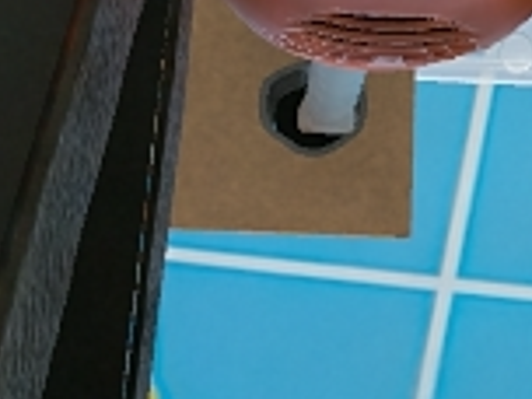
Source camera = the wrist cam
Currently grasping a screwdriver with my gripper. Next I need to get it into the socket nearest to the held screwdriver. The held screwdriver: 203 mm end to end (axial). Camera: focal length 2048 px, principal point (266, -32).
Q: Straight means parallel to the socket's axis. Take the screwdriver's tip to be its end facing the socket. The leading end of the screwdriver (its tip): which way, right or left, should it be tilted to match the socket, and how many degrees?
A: Right, 2°
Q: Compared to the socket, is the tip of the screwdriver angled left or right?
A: Left.
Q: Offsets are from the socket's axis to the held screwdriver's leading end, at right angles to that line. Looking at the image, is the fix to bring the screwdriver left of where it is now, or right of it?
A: The fix is to bring it left.
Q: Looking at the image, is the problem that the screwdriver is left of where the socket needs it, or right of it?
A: It's right of it.
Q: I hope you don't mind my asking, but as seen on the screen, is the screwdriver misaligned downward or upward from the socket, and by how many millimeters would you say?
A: Downward, 2.8 mm
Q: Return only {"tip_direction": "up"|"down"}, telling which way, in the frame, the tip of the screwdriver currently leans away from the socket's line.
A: {"tip_direction": "down"}
